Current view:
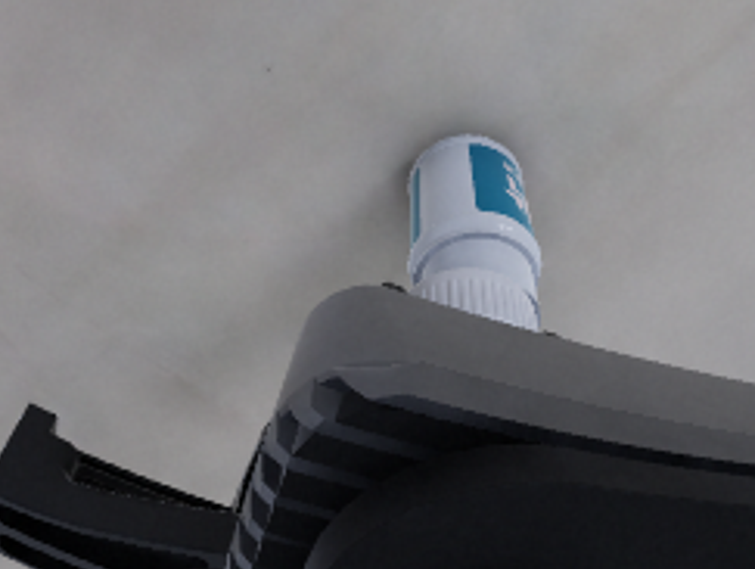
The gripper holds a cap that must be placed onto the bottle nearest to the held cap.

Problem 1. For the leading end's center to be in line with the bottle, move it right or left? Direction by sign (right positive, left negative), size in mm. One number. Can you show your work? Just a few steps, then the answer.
Leading end at (465,322), bottle at (481,323)
Gap along the axis ≈ 1.4 mm
Pushed straight on, it lands at (464,318)
Its miss has a component of 16.2 px left
Scale that way ≈ 3.89 px/mm
Offset = 16.2 / 3.89 = 4.2 mm
So: 4.2
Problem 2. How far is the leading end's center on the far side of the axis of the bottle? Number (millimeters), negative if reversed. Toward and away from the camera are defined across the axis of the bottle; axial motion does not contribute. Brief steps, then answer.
Leading end at (465,322), bottle at (481,323)
Gap along the axis ≈ 1.4 mm
Pushed straight on, it lands at (464,318)
Its miss has a component of 6.2 px toward the camera
Scale that way ≈ 2.76 px/mm
Offset = 6.2 / 2.76 = 2.2 mm
So: -2.2
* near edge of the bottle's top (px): (477,278)
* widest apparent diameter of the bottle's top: 120 px
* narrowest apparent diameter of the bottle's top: 84 px
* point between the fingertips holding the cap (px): (461,336)
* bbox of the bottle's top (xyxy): [421, 278, 541, 362]
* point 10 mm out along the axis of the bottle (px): (484,350)
